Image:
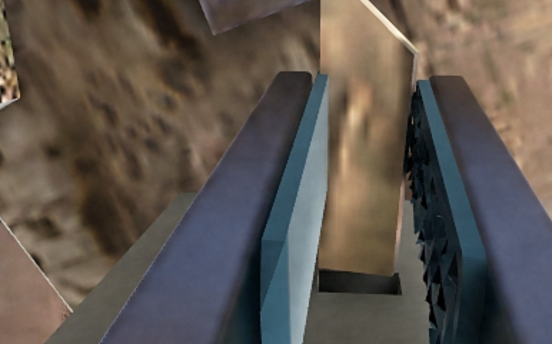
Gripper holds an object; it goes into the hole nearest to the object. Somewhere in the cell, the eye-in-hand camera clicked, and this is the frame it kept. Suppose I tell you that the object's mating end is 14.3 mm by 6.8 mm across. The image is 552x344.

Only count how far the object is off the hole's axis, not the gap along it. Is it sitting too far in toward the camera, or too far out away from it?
Too far in toward the camera
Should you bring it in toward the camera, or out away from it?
Out away from it
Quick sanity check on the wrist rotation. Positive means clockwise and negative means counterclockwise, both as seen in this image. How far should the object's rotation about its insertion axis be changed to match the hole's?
-13°
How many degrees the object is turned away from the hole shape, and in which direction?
13° clockwise
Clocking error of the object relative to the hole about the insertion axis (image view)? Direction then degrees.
CW 13 deg
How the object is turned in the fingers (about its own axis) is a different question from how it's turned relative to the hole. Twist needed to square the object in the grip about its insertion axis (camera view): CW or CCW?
CCW
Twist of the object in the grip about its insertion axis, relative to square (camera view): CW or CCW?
CW
